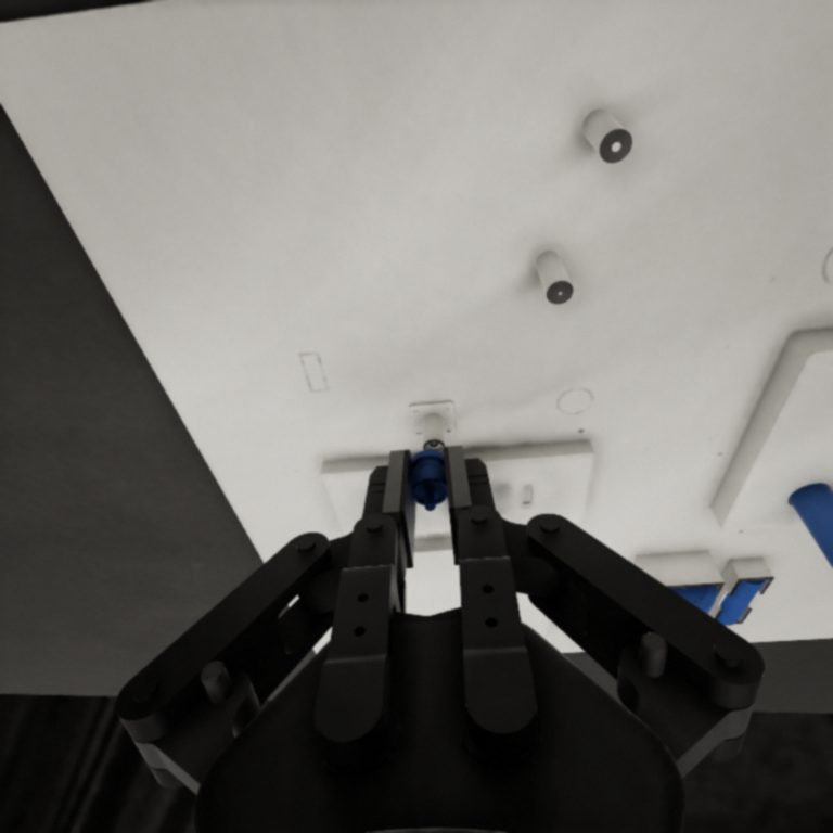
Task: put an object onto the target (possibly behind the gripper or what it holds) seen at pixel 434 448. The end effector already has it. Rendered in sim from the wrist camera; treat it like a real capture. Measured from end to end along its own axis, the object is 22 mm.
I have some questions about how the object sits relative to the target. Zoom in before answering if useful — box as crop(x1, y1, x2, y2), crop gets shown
crop(380, 400, 530, 550)
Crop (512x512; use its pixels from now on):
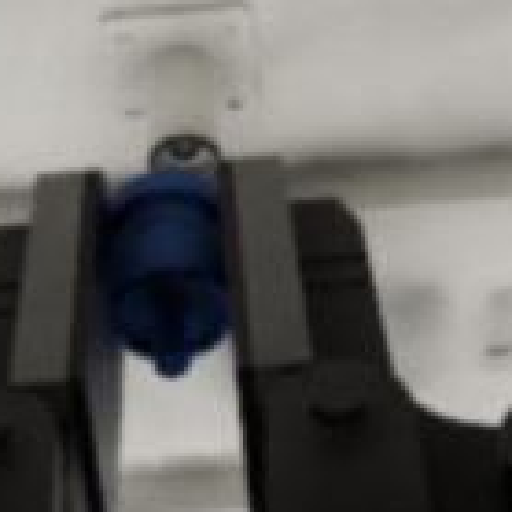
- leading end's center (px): (167, 219)
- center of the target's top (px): (185, 163)
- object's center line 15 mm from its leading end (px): (171, 316)
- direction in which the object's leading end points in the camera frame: [-0.01, -0.57, 0.82]
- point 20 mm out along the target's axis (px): (192, 304)
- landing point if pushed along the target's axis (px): (164, 146)
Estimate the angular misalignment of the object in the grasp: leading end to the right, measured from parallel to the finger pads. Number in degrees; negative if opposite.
0
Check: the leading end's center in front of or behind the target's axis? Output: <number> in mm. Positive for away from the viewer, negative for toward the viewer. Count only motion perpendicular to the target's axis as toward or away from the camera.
-3.0
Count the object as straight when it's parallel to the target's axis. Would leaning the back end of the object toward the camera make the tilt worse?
Yes
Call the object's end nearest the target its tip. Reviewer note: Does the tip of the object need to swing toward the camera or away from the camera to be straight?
The tip needs to swing 9° toward the camera.
